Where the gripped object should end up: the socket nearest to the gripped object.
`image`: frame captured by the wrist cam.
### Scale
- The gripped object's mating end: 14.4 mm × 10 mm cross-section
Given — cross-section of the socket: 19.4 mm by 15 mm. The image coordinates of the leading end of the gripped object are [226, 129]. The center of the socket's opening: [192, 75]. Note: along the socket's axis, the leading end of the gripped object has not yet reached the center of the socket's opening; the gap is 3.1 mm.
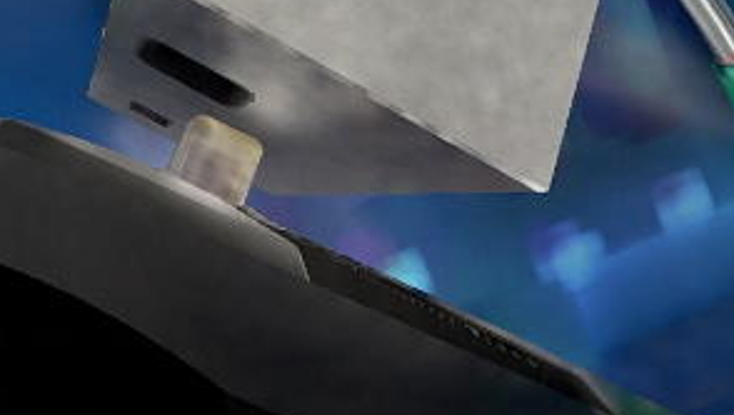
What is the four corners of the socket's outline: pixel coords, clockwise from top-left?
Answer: [148, 36], [255, 94], [229, 108], [136, 58]
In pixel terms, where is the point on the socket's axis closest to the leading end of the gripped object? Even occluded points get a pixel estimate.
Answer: [184, 91]
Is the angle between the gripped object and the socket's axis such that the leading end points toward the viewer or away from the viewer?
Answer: away
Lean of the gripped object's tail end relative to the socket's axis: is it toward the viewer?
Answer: yes
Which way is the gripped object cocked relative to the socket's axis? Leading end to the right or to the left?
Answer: left
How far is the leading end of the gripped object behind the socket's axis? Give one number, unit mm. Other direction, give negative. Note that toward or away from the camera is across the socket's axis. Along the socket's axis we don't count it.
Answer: 12
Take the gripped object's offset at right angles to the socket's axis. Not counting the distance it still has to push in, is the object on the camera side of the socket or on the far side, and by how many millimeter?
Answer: On the far side, 12 mm.
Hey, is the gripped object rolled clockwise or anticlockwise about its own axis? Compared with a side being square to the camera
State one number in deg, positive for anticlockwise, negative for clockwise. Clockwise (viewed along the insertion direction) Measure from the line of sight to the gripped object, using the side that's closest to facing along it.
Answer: -13
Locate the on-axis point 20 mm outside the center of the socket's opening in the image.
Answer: [138, 182]
